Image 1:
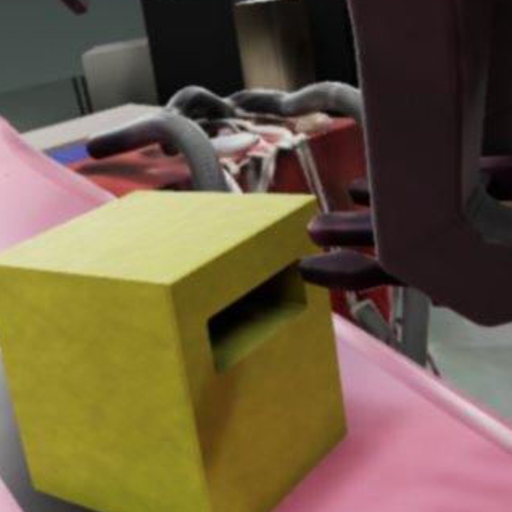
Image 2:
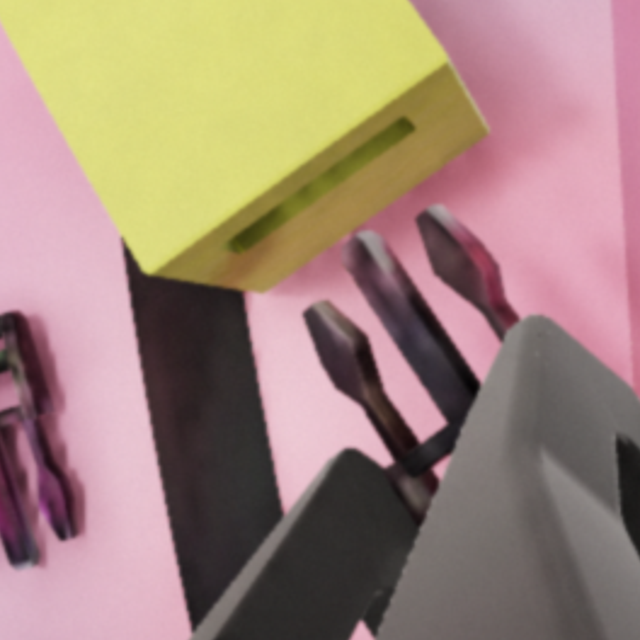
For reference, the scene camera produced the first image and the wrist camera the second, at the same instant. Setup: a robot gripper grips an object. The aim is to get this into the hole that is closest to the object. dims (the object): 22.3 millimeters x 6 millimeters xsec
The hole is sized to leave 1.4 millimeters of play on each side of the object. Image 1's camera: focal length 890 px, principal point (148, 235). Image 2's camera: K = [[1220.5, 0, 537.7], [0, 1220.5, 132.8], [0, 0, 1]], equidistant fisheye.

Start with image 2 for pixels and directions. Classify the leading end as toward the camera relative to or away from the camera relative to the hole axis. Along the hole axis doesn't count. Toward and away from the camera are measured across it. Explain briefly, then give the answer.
Image 2: leading end at (356, 239), hole at (319, 187)
Image 1: leading end at (313, 229), hole at (260, 314)
Let g be the gap along the axis, d the offset away from image 2's camera, and s the offset to the right in image 2
s ≈ 0.2 mm
In image 2 it looks 6.3 mm out along the axis: 0.97 g + 0.24 d = 6.3
In image 1 it looks -12.3 mm across the axis (down is positive): 0.94 d - 0.34 s = -12.3
Solving: g = 9.7 mm, d = -13.0 mm
So: Toward
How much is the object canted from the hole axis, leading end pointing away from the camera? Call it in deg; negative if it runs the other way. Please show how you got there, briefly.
If it were straight, the object would be seen about 79° from end-on
It's seen about 76° from end-on
Its back end leans 79 - 76 = 3° toward the camera, so its leading end points away from the camera
So: 3
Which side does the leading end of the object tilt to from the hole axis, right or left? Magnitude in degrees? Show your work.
Leading end at (356, 239)
10 mm back along its center line: (410, 322)
If it were straight, that would be at (412, 322)
The difference has a component of 1.8 px left
At about 10.21 px/mm, that's 1.8 / 10.21 = 0.2 mm
Its back end leans asin(0.2 / 10) = 1° that way, so its leading end points right
So: Right, 1°
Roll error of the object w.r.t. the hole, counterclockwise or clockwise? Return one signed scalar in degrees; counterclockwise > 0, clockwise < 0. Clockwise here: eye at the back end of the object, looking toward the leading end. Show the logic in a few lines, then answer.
Across its leading end, its midline runs from (341, 251) to (370, 227)
Matched to the hole, that would run from (338, 251) to (373, 227)
So it's rolled about 21° counterclockwise
So: 21
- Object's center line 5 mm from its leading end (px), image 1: (346, 229)
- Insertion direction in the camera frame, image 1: [-0.75, -0.05, 0.65]
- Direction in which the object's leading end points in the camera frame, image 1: [-0.74, 0.00, 0.68]
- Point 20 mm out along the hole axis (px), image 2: (420, 336)
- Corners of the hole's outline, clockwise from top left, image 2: (217, 248), (404, 114), (417, 129), (241, 254)
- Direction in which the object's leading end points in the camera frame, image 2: [-0.56, -0.79, 0.24]
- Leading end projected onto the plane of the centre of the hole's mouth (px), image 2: (303, 160)
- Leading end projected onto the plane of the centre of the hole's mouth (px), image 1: (254, 226)
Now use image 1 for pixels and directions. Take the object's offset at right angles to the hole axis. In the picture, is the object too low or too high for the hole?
It's too high in the picture.
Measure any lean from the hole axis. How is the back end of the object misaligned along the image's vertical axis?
Tilted up
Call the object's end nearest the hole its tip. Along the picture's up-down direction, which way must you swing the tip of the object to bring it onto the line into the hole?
Upward
